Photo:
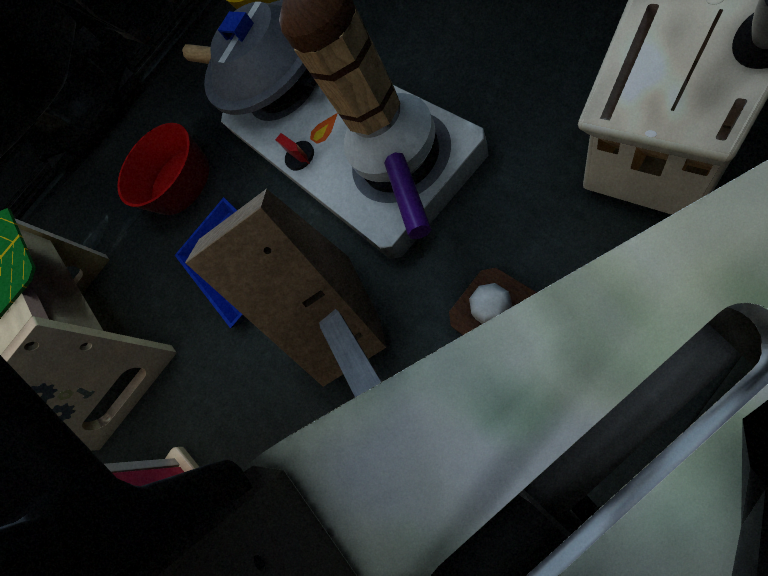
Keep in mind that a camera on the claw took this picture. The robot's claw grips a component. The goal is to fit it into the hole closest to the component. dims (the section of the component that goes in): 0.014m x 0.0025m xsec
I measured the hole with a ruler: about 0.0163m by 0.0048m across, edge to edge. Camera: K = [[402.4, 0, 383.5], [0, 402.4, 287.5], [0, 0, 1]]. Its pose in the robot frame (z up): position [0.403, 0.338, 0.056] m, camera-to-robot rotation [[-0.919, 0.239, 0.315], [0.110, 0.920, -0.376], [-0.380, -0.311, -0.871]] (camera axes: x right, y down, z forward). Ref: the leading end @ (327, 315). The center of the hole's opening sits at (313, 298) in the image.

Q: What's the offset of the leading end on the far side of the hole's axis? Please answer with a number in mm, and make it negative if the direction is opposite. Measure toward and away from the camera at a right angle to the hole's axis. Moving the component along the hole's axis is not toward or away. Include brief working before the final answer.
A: Leading end at (327, 315), hole at (313, 298)
Gap along the axis ≈ 40.1 mm
Pushed straight in, it lands at (325, 281)
Its miss has a component of 16.6 px nearer to the camera
Scale that way ≈ 1.29 px/mm
Offset = 16.6 / 1.29 = 12.9 mm
Answer: -12.9

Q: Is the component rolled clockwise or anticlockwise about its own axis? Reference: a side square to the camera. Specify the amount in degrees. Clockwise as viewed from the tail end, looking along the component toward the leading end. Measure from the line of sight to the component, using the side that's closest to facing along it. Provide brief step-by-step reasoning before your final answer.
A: Across its leading end, its midline runs from (319, 323) to (336, 308)
Square to the camera, that would run from (317, 321) to (337, 310)
So it's rolled about 14° anticlockwise
Answer: 14 degrees anticlockwise

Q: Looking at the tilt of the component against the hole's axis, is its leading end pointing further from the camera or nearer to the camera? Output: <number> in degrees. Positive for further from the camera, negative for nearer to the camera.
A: +1

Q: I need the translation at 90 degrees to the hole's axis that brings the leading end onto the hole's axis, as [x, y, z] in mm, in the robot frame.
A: [12.5, 7.6, -4.6]

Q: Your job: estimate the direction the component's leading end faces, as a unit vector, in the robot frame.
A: [0.50, -0.77, -0.40]

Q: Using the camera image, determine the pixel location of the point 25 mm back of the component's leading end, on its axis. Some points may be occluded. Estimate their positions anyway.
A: (341, 340)

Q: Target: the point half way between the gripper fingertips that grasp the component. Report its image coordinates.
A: (420, 481)

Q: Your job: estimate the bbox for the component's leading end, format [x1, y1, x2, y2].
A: [318, 308, 336, 323]

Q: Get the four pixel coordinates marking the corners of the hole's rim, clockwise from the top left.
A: (301, 303), (320, 290), (325, 294), (306, 307)

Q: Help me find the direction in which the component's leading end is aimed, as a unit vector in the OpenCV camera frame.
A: [-0.40, -0.46, 0.79]

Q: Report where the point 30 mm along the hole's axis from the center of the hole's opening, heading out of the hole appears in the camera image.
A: (313, 324)

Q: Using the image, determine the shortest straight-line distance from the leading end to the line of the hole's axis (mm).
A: 15.3
